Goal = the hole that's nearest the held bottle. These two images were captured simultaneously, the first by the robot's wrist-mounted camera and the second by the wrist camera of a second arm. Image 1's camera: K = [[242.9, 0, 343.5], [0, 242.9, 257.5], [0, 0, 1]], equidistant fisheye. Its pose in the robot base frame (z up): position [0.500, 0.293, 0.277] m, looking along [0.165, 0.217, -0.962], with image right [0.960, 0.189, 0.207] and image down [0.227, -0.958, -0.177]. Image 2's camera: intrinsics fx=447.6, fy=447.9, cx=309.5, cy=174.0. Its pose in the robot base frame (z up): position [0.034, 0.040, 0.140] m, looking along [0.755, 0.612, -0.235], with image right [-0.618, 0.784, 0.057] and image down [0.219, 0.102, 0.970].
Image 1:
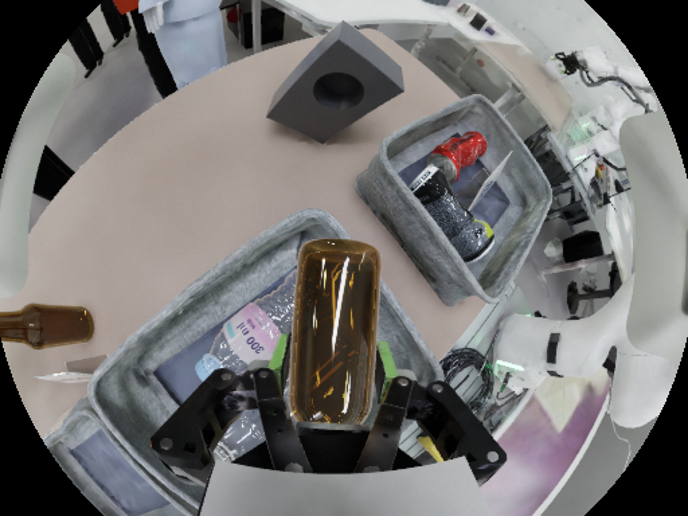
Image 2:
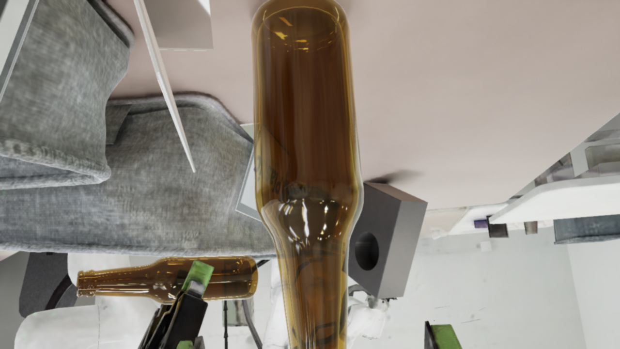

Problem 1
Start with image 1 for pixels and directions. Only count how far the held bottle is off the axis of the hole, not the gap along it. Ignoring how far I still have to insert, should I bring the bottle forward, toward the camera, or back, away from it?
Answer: I should bring it back.
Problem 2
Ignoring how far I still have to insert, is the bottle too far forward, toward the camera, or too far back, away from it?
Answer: It's too far forward.
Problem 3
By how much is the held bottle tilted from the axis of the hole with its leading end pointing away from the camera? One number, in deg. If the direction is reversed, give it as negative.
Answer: 0
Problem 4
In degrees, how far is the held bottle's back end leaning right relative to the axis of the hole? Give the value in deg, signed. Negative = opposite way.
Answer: 1
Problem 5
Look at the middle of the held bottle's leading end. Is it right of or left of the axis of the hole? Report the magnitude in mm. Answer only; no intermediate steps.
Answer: 15 mm right
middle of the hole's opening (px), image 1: (338, 92)
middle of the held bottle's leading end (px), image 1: (340, 247)
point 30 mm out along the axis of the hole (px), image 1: (335, 110)
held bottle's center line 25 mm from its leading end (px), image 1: (337, 286)
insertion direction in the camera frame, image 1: [0.08, -0.98, 0.20]
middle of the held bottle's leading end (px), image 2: (251, 276)
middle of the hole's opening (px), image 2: (366, 251)
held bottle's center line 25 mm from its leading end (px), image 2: (231, 277)
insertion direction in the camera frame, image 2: [0.85, 0.08, 0.52]
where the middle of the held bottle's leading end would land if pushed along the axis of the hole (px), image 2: (363, 271)
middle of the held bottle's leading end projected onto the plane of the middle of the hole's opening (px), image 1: (355, 75)
